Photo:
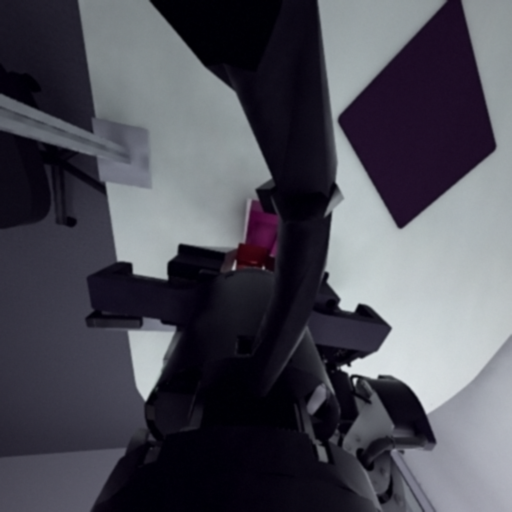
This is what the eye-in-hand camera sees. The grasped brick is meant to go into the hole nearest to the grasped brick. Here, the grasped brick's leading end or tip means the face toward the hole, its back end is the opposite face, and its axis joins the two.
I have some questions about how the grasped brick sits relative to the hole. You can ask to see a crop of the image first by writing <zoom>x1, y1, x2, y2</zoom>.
<zoom>190, 200, 290, 300</zoom>
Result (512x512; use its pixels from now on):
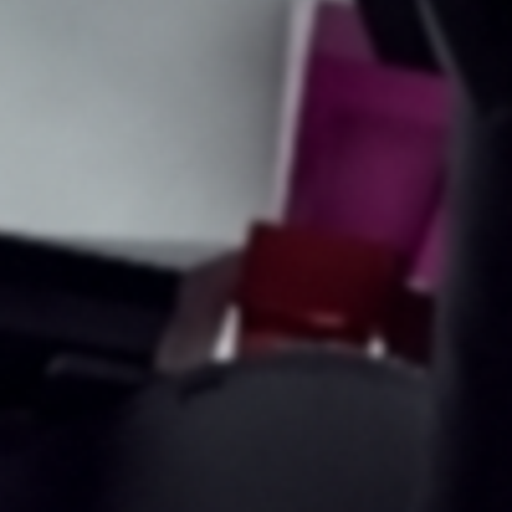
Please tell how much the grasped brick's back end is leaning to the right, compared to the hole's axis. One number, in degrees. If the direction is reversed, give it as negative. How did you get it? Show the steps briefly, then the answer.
Leading end at (308, 285)
10 mm back along its center line: (302, 322)
If it were straight, that would be at (303, 317)
The difference has a component of 0.5 px to the left
At about 4.14 px/mm, that's 0.5 / 4.14 = 0.1 mm
Its back end leans asin(0.1 / 10) = 1° that way, so its leading end points to the right
=> -1
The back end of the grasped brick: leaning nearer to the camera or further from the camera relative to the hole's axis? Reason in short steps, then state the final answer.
Leading end at (308, 285)
10 mm back along its center line: (302, 322)
If it were straight, that would be at (303, 317)
The difference has a component of 6.3 px further from the camera
At about 2.38 px/mm, that's 6.3 / 2.38 = 2.6 mm
Its back end leans asin(2.6 / 10) = 15° that way, so its leading end points nearer to the camera
=> Further
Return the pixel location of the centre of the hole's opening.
(374, 207)
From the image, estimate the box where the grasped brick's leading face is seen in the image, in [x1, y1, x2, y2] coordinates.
[242, 217, 396, 335]
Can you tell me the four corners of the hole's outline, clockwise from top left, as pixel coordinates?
(330, 103), (467, 129), (408, 289), (299, 270)
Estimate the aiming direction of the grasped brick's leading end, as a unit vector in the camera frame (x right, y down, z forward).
[0.13, -0.92, 0.38]
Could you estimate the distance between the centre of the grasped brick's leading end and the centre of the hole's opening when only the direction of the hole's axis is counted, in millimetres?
31.0
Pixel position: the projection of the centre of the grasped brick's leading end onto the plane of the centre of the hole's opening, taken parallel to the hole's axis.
(322, 195)
